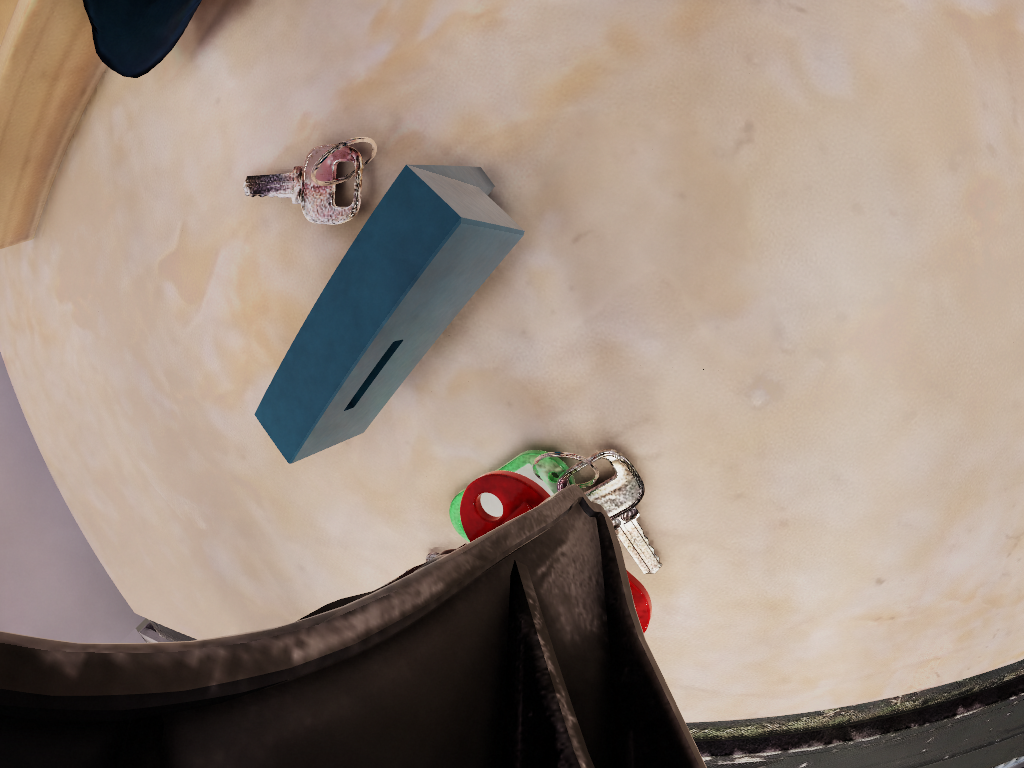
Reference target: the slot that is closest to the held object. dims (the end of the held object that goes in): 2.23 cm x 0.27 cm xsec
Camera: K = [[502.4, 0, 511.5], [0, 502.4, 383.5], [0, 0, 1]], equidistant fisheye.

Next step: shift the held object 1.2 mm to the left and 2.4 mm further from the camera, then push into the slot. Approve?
Not yet. Tilt the held object's back end 3 degrees to the left and 4 degrees further from the camera, pivoting on its leading end. Then make that move, and push it straight in.

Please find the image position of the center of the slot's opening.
(372, 376)

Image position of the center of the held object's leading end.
(470, 483)

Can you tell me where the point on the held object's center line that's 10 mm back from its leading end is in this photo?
(503, 517)

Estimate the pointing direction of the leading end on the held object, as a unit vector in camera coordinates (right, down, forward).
[-0.71, -0.68, 0.19]

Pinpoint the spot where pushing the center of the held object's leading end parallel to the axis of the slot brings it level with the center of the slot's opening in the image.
(373, 370)
